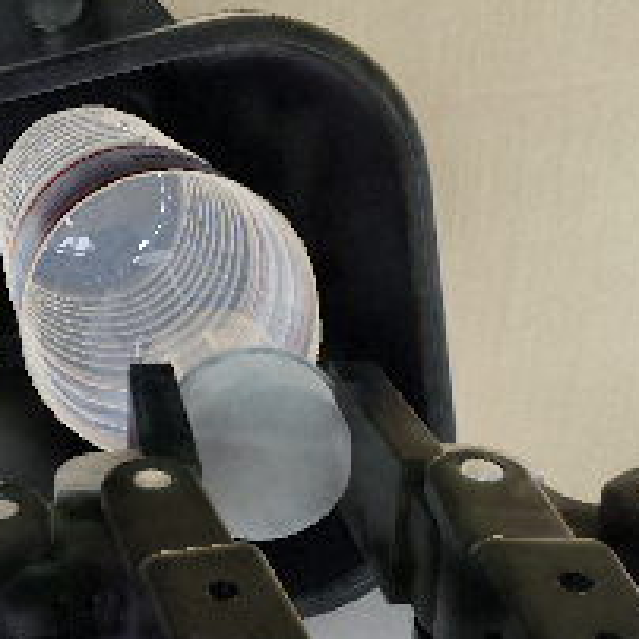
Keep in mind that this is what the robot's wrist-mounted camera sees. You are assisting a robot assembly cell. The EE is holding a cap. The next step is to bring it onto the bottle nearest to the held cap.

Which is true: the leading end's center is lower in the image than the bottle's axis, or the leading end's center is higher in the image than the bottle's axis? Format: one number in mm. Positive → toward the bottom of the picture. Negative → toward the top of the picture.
0
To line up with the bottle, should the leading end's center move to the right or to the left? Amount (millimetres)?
0 mm
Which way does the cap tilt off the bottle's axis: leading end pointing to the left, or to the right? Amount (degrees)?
6 degrees right
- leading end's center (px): [250, 428]
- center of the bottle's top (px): [228, 403]
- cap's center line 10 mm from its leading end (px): [262, 458]
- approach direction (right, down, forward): [-0.10, -0.29, 0.95]
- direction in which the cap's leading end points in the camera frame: [0.00, -0.36, 0.93]
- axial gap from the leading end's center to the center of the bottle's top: 12 mm
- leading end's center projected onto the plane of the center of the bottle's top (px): [231, 401]
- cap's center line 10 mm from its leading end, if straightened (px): [269, 454]
